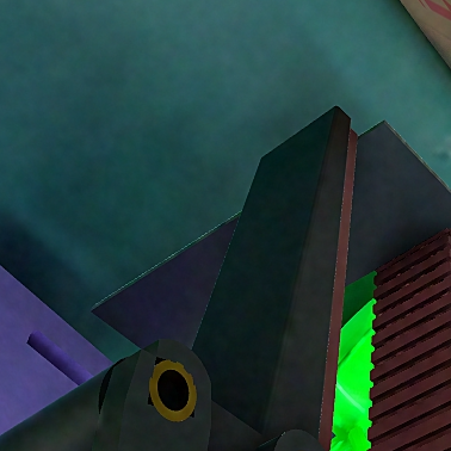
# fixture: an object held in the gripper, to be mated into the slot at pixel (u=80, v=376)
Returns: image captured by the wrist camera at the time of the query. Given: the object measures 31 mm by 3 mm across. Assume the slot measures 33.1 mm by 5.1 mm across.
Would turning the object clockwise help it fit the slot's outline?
No.
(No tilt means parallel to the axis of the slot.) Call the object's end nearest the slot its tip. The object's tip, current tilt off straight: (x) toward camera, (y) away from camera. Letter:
y
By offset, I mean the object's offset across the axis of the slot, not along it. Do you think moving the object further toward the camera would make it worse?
No
